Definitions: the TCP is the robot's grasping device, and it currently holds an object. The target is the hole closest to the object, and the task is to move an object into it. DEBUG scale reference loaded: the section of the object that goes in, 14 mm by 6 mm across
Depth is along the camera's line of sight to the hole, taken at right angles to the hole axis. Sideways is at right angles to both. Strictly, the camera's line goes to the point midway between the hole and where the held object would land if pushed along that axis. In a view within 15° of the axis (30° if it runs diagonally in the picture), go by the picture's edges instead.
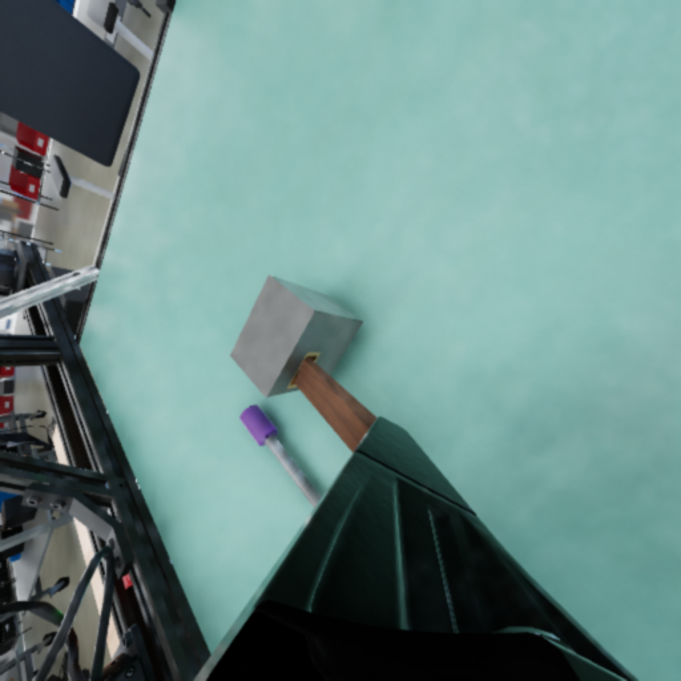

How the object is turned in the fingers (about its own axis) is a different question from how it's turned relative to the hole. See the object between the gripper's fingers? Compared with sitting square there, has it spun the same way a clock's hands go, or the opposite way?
It has spun the opposite way to a clock's hands, by 10.6°.
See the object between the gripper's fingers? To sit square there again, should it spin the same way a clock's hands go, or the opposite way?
It should spin the same way as a clock's hands, by 10.6°.
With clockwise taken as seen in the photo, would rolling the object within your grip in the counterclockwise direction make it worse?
Yes
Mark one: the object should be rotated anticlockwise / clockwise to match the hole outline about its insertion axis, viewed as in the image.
clockwise
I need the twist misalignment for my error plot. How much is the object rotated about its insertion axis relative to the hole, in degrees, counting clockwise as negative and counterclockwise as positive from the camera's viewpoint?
14.2°
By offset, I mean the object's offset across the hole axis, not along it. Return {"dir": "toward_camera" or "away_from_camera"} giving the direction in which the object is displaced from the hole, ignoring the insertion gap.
{"dir": "toward_camera"}
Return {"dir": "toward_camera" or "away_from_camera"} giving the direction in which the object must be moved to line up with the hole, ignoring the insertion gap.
{"dir": "away_from_camera"}
